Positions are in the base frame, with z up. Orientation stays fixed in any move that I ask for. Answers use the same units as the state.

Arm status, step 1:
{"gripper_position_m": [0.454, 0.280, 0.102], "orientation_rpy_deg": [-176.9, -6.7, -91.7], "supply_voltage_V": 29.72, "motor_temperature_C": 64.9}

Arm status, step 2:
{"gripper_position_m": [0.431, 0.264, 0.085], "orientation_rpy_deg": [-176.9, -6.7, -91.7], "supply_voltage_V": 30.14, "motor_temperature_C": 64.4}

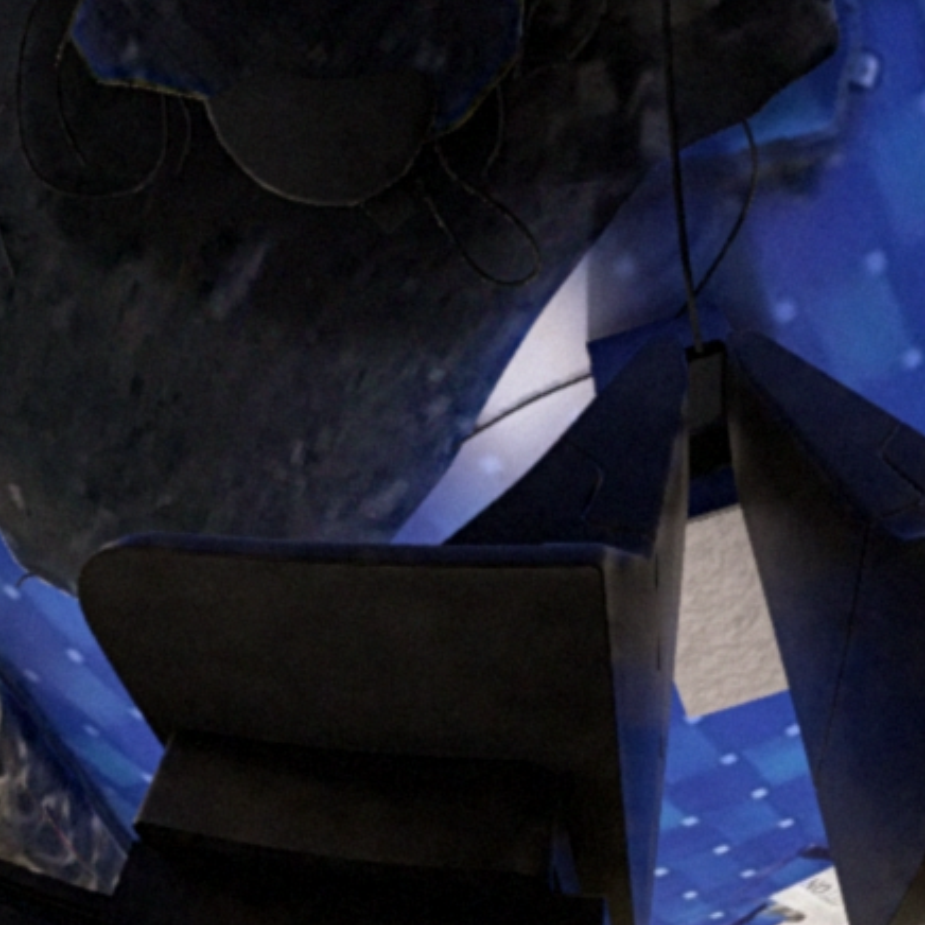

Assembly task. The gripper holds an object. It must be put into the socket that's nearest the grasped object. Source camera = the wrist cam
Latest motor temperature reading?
64.4 C
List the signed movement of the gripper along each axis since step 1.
[-0.023, -0.016, -0.017]
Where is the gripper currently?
[0.431, 0.264, 0.085]
